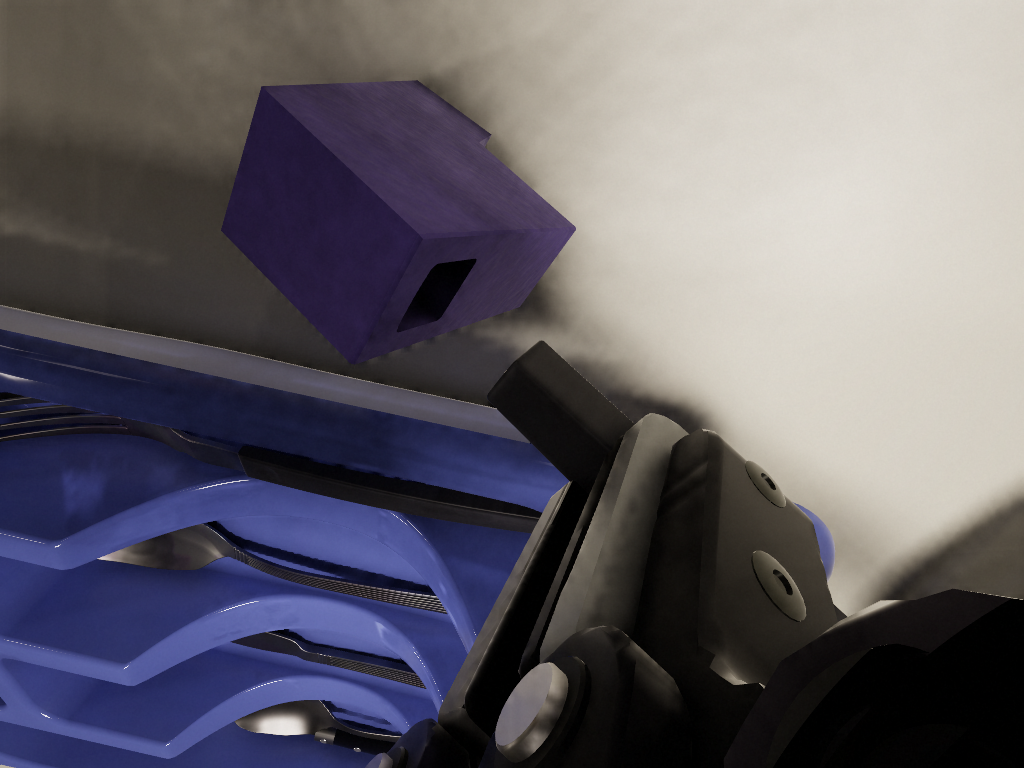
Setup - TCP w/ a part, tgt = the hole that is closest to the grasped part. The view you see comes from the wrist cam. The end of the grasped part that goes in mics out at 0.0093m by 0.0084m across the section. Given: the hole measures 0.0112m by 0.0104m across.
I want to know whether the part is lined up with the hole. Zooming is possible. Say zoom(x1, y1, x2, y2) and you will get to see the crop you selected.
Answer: zoom(310, 150, 590, 430)
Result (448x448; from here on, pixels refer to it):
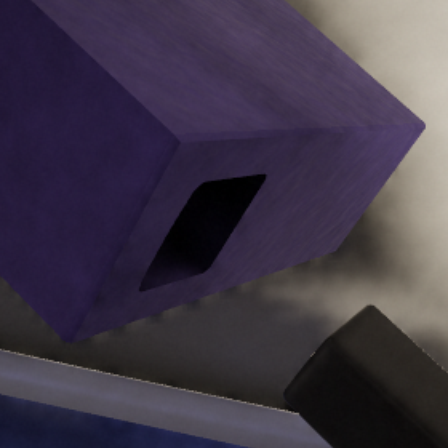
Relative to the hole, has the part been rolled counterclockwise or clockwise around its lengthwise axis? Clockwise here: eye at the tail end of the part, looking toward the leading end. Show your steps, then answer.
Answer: Across its leading end, its midline runs from (301, 377) to (349, 317)
Matched to the hole, that would run from (297, 380) to (353, 314)
So it's rolled about 9° counterclockwise
Answer: counterclockwise
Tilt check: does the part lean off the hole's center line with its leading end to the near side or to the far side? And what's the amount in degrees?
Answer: near side, 5 degrees
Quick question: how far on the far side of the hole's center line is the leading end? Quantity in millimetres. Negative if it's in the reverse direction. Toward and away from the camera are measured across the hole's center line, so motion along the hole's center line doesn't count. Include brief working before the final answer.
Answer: Leading end at (324, 348), hole at (202, 232)
Gap along the axis ≈ 13.0 mm
Pushed straight in, it lands at (219, 248)
Its miss has a component of 23.1 px to the far side
Scale that way ≈ 4.3 px/mm
Offset = 23.1 / 4.3 = 5.4 mm
Answer: 5.4
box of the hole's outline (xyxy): [132, 173, 269, 294]
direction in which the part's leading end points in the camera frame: [-0.72, -0.69, 0.07]
